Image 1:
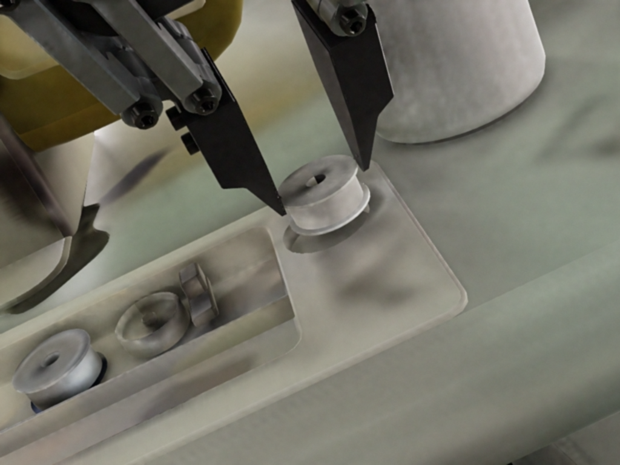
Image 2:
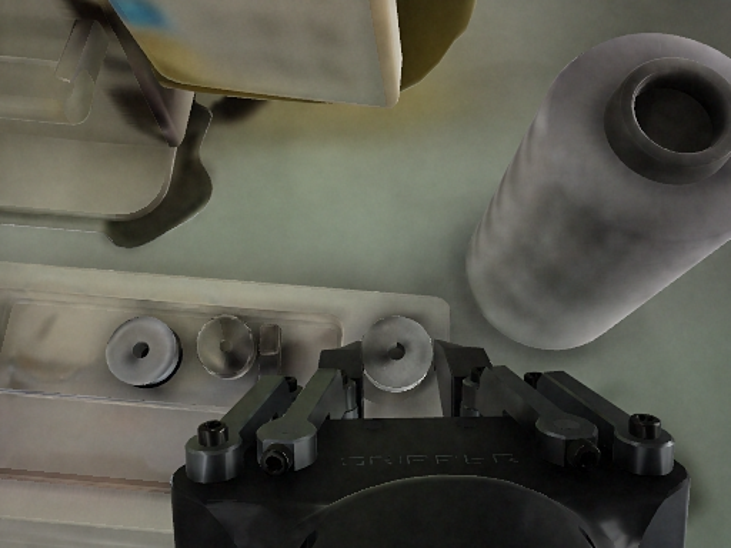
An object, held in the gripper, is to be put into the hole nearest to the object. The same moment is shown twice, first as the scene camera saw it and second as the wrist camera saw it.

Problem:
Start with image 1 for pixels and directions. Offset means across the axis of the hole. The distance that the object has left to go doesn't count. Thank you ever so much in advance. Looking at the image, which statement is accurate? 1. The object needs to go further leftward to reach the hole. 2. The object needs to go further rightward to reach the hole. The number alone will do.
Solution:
1
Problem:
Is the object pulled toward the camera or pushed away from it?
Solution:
pushed
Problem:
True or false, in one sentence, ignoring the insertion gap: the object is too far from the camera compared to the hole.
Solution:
True, it is too far from the camera.
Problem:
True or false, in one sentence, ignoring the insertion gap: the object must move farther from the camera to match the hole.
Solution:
False, it must not move farther from the camera.
